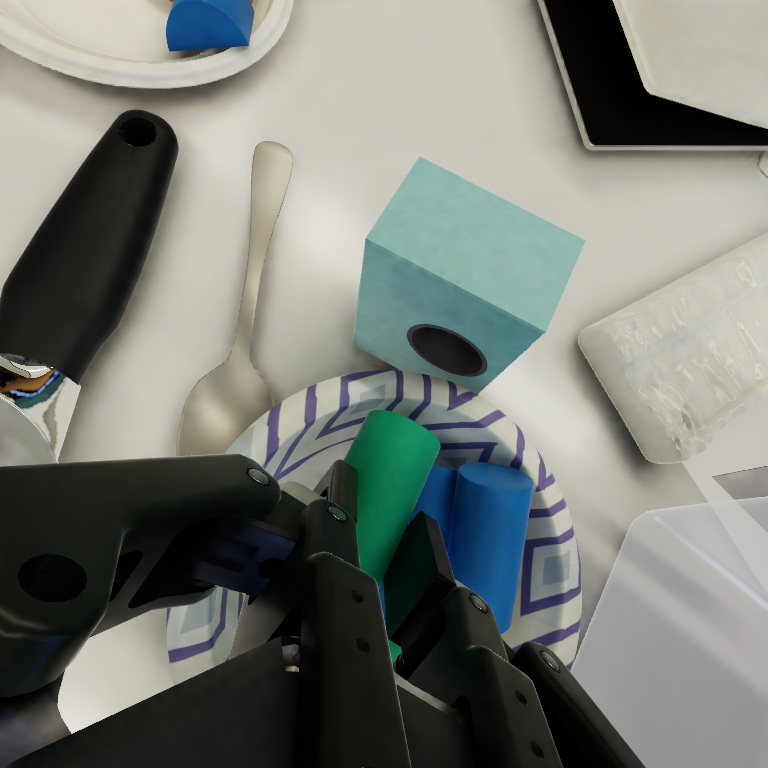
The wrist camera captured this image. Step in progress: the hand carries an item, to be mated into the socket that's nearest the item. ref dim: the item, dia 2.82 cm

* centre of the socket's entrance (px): (446, 351)
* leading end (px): (403, 430)
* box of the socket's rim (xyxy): [411, 327, 482, 373]
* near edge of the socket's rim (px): (454, 335)
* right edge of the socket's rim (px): (480, 369)
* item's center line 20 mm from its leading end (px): (379, 481)
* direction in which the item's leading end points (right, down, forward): [0.43, -0.82, 0.39]
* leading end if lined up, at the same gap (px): (405, 431)
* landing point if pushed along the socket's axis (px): (445, 351)
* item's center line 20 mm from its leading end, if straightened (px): (377, 481)
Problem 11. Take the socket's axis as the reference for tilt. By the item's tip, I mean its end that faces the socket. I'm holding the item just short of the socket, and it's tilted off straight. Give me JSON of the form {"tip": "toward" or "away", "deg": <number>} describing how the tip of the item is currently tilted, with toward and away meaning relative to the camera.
{"tip": "away", "deg": 3}
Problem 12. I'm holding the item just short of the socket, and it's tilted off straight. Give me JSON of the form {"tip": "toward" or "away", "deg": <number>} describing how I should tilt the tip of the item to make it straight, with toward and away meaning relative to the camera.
{"tip": "toward", "deg": 3}
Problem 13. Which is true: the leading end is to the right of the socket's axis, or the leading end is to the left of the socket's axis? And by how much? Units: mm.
0 mm
